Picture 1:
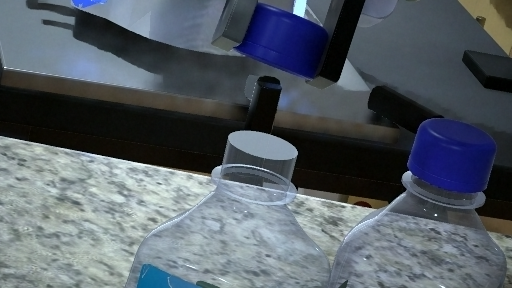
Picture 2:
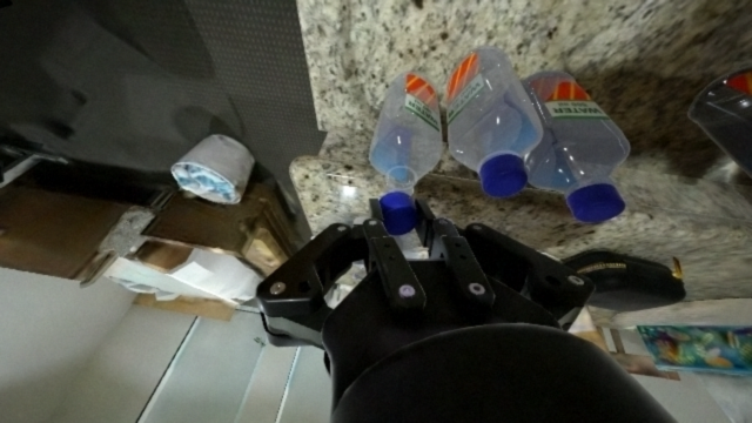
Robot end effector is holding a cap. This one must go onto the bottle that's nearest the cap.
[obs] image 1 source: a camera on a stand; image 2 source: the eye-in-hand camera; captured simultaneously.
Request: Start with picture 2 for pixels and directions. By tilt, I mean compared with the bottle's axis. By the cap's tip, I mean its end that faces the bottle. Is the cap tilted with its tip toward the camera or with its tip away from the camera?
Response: It's tilted 17° with its tip away from the camera.
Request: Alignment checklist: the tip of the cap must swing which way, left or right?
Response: right
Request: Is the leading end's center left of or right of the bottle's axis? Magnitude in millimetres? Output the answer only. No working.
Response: Left, 2.0 mm
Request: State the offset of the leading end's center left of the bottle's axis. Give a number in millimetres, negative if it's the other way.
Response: 2.0
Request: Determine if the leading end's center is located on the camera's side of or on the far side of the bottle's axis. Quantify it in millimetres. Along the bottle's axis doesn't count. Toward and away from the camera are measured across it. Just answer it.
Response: Camera's side, 9.0 mm
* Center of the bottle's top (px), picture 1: [262, 144]
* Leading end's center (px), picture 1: [271, 64]
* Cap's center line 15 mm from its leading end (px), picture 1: [287, 24]
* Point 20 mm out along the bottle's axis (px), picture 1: [276, 91]
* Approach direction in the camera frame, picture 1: [-0.23, 0.91, 0.34]
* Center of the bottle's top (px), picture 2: [399, 190]
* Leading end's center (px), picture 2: [395, 207]
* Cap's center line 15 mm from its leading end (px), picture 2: [397, 219]
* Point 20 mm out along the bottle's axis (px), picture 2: [397, 208]
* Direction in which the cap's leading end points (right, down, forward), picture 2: [-0.06, -0.62, 0.78]
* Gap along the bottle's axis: 26.4 mm
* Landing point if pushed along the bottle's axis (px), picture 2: [398, 183]
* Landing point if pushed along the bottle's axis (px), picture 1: [253, 134]
